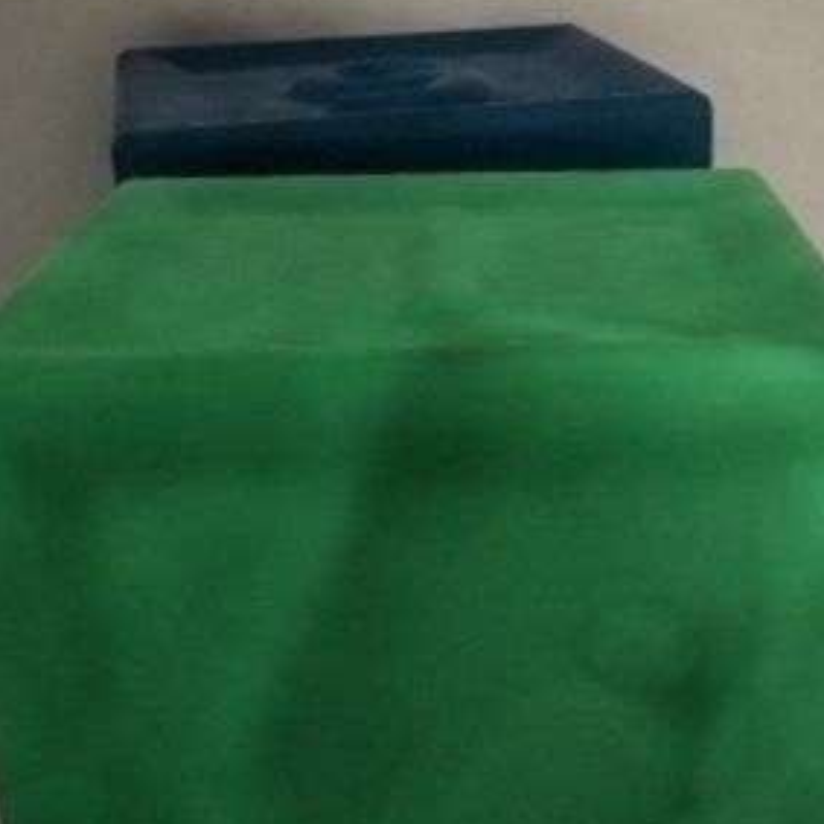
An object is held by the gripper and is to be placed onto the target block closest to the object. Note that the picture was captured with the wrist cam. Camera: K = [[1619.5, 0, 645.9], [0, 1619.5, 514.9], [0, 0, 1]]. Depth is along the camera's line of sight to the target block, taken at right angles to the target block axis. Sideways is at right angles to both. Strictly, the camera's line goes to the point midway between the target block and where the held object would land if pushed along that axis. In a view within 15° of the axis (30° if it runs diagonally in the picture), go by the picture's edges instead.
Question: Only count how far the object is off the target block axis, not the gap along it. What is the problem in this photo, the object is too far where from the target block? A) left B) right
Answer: A
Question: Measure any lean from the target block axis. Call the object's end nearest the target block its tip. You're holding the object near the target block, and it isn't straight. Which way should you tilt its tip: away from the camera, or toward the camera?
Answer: toward
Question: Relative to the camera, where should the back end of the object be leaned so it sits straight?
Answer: Away from the camera
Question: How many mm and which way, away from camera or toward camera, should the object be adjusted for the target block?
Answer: 2.0 mm toward the camera.
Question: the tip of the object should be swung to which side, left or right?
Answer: left
